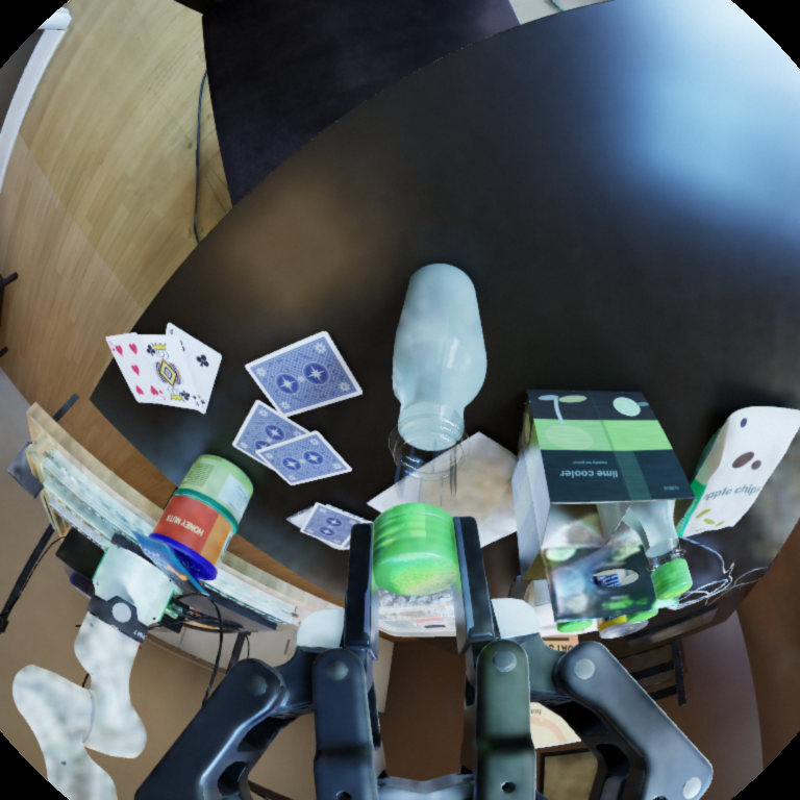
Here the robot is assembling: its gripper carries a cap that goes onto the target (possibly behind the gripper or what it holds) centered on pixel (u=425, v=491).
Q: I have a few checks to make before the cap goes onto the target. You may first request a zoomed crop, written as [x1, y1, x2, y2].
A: [320, 400, 520, 600]
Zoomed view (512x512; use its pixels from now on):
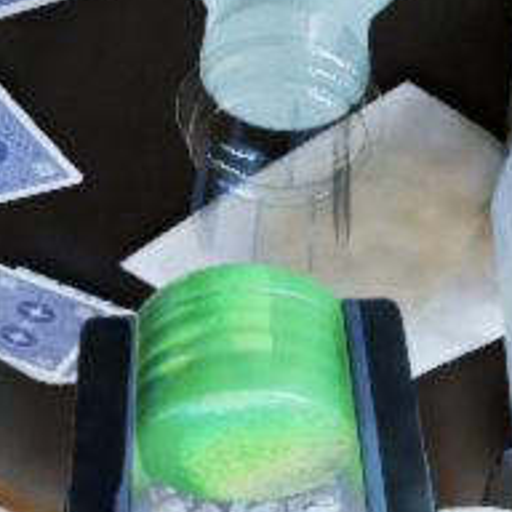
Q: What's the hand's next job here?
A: Tilt the cap's back end 6° left and 7° away from the camera, pivoting on its leading end. Move the cap 0.2 cm right and 0.4 cm towards the camera. Then push it straight on.
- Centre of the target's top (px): (270, 234)
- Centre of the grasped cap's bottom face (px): (241, 330)
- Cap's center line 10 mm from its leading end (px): (243, 398)
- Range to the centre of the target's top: 11.6 cm
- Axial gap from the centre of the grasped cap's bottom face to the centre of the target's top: 1.2 cm
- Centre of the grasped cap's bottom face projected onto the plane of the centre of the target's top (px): (250, 253)
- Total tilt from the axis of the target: 9°
